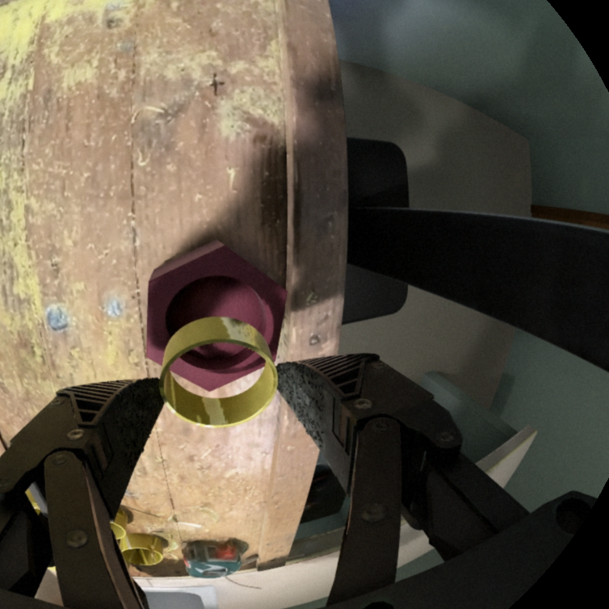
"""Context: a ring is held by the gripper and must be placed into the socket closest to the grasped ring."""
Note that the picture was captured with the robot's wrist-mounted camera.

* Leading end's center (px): (217, 361)
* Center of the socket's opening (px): (216, 325)
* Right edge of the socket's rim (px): (265, 310)
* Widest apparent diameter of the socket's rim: 103 px
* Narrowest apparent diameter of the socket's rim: 93 px
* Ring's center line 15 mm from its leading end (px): (218, 381)
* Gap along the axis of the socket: 23.5 mm
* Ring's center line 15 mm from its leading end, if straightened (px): (221, 377)
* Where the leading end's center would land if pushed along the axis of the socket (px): (212, 342)
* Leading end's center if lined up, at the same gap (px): (222, 343)
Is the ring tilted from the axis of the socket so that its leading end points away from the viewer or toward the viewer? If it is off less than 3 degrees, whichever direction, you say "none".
Toward
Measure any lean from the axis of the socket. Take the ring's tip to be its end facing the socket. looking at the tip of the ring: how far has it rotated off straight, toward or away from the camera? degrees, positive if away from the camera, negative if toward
-6°
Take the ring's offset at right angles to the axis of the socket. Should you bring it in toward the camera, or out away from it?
In toward the camera
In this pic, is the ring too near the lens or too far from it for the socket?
Too far
